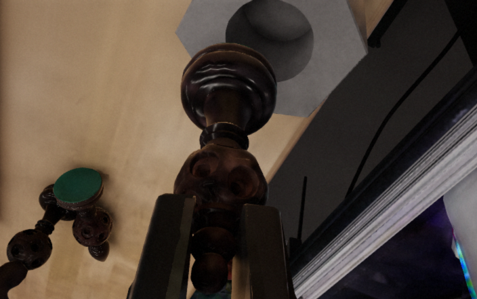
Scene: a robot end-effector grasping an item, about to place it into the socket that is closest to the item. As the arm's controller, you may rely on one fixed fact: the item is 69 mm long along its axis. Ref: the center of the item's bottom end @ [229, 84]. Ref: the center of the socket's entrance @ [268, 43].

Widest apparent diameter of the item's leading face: 94 px
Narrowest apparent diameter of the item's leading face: 80 px
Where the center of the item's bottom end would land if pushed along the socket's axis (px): [247, 39]
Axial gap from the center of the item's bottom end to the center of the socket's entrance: 31 mm
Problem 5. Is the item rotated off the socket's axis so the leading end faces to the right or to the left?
Left
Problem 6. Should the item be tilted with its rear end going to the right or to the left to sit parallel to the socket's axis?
Left
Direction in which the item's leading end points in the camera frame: [0.02, -0.68, 0.73]
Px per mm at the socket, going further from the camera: 2.6
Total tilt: 9°
